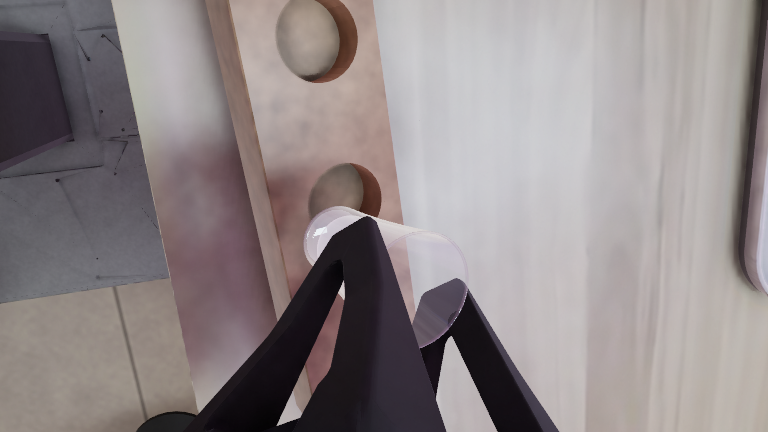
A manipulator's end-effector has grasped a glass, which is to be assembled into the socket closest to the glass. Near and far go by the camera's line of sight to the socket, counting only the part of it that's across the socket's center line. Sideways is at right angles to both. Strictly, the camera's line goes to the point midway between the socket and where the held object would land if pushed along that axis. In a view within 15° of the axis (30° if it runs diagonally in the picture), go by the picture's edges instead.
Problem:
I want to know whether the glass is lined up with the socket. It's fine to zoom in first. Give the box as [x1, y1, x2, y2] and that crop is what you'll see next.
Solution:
[190, 100, 470, 380]
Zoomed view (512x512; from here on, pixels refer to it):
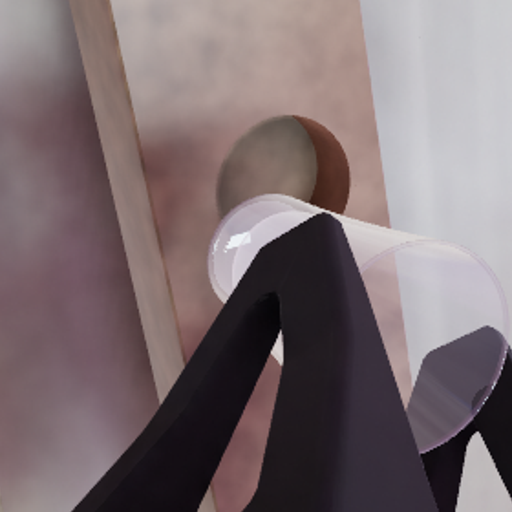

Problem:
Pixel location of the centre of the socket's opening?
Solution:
(285, 188)

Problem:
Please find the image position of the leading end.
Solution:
(264, 253)

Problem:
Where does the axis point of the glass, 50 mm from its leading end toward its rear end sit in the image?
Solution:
(400, 343)

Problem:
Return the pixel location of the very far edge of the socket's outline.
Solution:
(340, 219)

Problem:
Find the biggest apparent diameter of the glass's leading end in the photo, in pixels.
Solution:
127 px

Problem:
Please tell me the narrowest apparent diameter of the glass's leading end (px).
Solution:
110 px

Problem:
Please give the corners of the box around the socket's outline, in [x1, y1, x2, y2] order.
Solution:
[216, 115, 349, 259]

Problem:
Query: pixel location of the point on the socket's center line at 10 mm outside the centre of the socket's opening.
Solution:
(307, 199)

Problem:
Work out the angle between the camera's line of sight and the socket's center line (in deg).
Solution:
27°

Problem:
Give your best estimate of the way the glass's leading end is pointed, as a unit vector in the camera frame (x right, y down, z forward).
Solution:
[-0.48, -0.23, 0.85]

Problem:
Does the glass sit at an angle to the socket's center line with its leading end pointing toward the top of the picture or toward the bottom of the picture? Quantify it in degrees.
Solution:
Up, 1°

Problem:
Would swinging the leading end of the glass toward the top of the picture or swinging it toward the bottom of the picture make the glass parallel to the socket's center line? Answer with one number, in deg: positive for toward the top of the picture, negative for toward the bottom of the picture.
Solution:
-1
